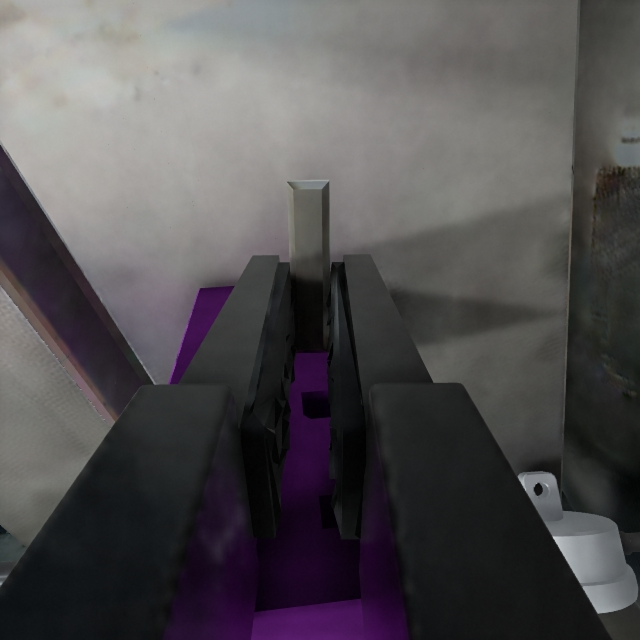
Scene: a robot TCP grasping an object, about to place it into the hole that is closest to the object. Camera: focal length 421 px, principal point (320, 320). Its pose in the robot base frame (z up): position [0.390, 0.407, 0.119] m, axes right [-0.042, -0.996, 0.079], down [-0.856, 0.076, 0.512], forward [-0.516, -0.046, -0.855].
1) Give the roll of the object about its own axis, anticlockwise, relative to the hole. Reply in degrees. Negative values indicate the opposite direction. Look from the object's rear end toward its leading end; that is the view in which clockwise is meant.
-8
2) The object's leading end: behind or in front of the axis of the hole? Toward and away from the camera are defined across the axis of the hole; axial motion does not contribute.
in front
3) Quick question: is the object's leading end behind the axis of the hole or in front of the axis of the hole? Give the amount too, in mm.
in front, 4.7 mm
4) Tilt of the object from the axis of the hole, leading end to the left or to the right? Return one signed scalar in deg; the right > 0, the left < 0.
-1
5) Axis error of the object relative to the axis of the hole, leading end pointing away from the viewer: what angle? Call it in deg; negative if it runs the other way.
-10
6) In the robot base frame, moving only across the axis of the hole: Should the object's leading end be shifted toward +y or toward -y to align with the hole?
-y
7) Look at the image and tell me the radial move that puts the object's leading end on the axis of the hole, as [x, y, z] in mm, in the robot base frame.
[0.0, -1.6, -4.6]
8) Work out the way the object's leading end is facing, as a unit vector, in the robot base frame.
[-0.98, 0.04, 0.18]
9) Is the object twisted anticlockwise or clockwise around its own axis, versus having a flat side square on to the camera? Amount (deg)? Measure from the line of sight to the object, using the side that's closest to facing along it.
clockwise, 4°
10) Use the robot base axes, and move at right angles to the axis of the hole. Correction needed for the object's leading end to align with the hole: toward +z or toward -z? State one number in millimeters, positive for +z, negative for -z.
-4.6
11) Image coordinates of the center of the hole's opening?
(322, 403)
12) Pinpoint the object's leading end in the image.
(312, 347)
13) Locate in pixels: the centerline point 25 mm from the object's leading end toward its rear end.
(308, 192)
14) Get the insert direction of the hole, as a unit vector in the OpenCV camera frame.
[0.02, 0.86, 0.52]
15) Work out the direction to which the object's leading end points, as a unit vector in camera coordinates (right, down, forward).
[0.01, 0.93, 0.35]
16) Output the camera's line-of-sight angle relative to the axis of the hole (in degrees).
48°
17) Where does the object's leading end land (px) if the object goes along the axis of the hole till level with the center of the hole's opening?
(315, 421)
